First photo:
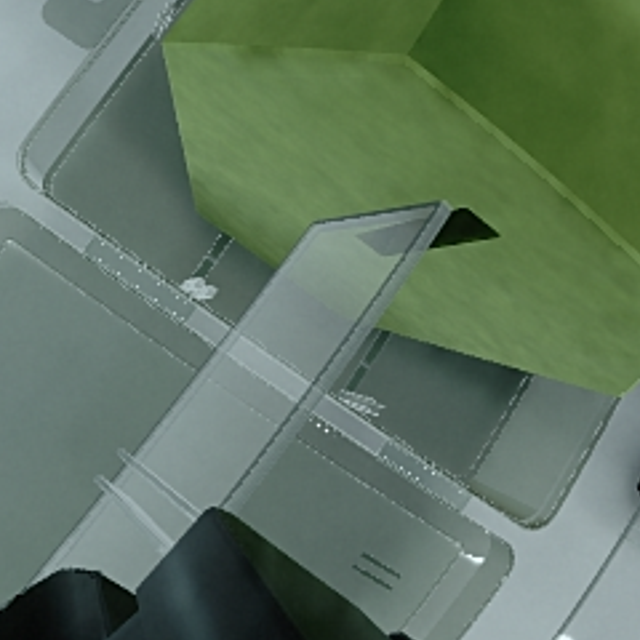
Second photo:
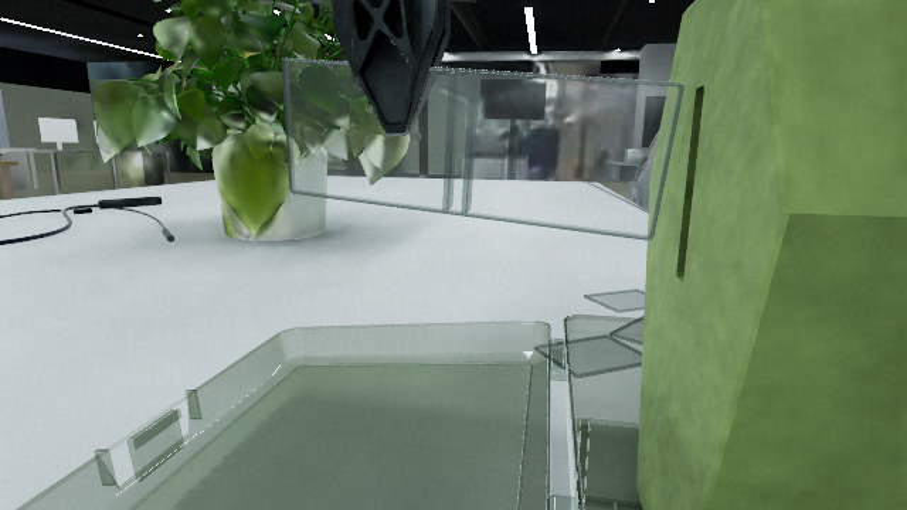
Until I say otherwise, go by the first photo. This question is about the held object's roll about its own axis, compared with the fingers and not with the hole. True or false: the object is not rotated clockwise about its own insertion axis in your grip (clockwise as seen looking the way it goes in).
False
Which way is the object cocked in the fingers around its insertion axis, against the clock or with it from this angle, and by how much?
With the clock, 8°
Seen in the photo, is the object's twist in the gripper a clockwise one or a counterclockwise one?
It's a clockwise twist.
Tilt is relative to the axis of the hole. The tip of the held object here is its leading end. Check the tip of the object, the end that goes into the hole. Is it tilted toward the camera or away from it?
Away from it
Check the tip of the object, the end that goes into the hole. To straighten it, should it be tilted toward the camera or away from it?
Toward the camera
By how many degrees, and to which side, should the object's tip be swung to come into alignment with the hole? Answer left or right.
3 degrees, left
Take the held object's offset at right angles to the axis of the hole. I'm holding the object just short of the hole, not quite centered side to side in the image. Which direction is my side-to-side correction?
Rightward.
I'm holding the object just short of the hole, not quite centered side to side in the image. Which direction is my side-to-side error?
Leftward.
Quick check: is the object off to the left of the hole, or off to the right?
It's off to the left.
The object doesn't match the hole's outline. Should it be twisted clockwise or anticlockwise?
anticlockwise
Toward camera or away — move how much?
7.0 mm away from the camera.
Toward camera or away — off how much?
7.0 mm toward the camera.
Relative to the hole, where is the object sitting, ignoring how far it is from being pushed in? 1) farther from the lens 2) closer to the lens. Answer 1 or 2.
2
